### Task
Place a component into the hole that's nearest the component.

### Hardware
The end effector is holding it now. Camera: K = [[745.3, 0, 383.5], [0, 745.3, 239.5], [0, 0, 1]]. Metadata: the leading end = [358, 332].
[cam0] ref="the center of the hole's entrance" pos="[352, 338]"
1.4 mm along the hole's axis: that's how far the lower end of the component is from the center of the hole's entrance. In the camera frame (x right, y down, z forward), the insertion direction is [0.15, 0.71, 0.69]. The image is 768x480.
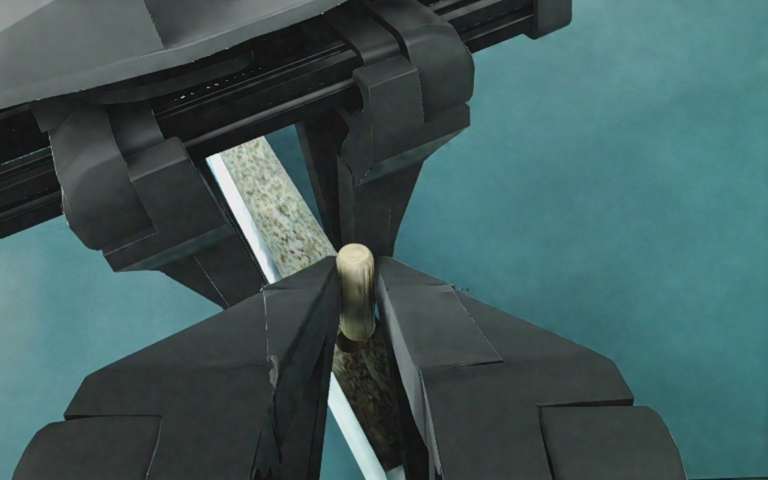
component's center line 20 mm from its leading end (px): [355, 268]
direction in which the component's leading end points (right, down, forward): [0.01, 0.77, 0.64]
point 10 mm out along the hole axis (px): [344, 310]
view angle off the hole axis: 40°
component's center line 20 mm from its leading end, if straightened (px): [342, 273]
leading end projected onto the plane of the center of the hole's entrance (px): [359, 335]

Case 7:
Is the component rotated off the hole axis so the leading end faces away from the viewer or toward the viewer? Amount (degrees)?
toward, 2°

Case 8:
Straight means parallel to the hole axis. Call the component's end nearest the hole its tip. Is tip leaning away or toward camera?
toward

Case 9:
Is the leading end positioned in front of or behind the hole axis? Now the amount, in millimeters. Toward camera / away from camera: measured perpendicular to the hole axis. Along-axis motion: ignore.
behind, 0.1 mm

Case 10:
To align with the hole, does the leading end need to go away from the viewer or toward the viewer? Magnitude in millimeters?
toward, 0.1 mm

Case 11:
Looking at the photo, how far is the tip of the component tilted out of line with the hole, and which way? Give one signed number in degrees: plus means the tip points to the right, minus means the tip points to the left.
-9°

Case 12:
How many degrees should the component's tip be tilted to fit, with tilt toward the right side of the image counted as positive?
9°
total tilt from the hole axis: 9°
